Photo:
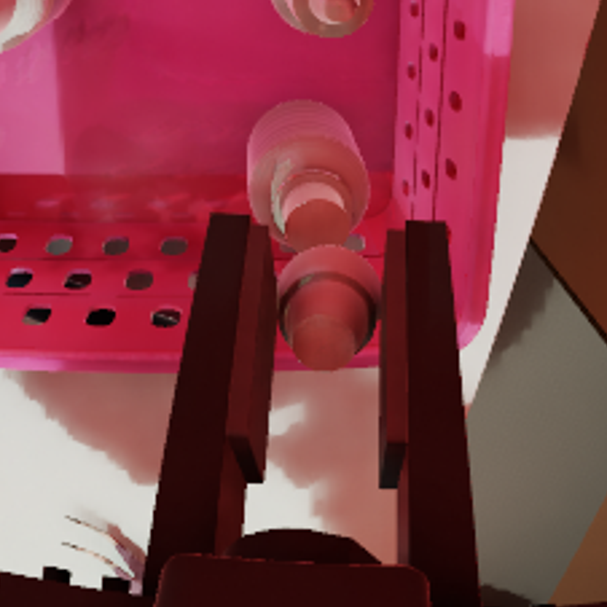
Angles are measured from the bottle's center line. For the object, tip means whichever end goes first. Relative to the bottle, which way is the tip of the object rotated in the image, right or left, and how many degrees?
Right, 6 degrees
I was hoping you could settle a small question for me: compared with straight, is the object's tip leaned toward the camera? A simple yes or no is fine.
No
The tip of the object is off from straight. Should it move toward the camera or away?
toward
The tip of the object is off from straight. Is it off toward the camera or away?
away
